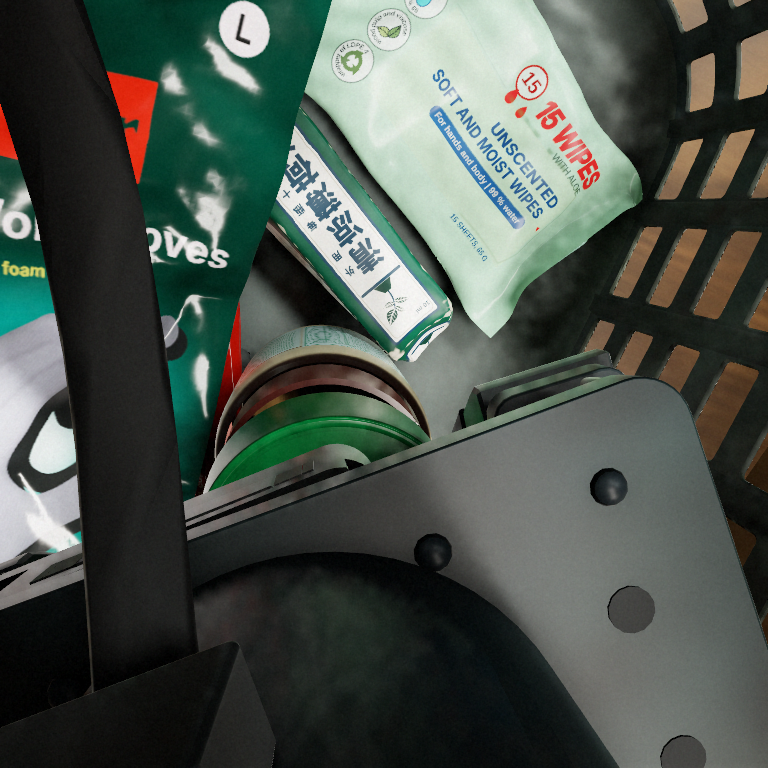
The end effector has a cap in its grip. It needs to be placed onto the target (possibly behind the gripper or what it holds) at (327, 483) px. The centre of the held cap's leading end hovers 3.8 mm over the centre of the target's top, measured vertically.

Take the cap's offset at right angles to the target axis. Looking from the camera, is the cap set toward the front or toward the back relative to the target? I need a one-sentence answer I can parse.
It is set toward the back.

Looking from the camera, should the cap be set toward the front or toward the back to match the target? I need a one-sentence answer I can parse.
It should be set toward the front.

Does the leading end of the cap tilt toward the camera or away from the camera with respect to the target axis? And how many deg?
1° toward
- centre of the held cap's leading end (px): (329, 512)
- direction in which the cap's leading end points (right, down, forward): [-0.15, -0.24, 0.96]
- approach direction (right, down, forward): [-0.12, -0.23, 0.97]
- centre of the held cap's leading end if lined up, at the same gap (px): (328, 488)
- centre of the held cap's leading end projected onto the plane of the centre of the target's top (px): (329, 506)
